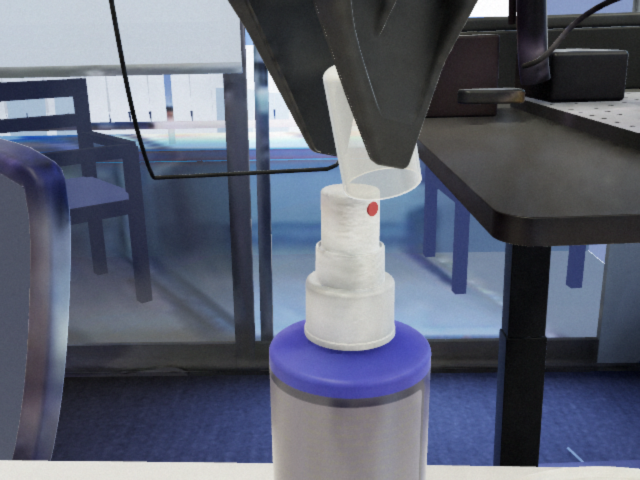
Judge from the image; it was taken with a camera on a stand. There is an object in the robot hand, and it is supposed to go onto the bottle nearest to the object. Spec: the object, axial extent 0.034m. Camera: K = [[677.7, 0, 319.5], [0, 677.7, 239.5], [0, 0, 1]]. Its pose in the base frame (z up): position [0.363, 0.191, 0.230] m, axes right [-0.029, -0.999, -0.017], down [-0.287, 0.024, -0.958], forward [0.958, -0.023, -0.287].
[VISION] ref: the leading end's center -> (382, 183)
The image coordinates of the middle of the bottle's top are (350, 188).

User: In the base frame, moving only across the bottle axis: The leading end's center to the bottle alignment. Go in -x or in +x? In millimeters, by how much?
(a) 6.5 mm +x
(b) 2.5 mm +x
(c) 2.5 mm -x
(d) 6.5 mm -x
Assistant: a

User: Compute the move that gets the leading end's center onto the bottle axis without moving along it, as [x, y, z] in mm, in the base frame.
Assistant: [6.5, 8.6, 0.0]

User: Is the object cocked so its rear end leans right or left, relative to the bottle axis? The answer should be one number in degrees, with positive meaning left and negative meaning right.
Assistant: 9.5

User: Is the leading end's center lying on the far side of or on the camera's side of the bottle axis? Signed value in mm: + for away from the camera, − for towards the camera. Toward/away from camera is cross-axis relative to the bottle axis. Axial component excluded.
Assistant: -5.7

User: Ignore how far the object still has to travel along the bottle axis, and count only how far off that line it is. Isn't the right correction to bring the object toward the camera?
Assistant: No

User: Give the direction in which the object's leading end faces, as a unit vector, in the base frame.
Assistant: [0.17, -0.18, -0.97]

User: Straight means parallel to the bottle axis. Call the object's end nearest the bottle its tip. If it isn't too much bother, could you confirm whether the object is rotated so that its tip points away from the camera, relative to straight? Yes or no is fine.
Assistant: Yes

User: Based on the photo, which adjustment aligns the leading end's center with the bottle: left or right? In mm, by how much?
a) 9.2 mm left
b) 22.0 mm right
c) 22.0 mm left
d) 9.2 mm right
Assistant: a

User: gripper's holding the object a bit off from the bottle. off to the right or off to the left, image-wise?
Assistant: to the right

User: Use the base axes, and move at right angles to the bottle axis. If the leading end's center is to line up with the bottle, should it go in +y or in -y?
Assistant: +y

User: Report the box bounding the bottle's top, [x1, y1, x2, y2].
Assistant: [321, 182, 380, 195]

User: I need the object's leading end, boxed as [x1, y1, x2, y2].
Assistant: [343, 167, 421, 201]

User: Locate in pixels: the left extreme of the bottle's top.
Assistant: (320, 188)

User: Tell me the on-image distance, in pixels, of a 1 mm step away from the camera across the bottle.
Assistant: 0.7

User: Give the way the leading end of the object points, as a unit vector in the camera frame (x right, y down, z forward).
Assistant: [0.19, 0.87, 0.45]

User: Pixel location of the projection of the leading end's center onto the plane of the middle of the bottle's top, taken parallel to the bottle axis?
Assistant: (382, 193)
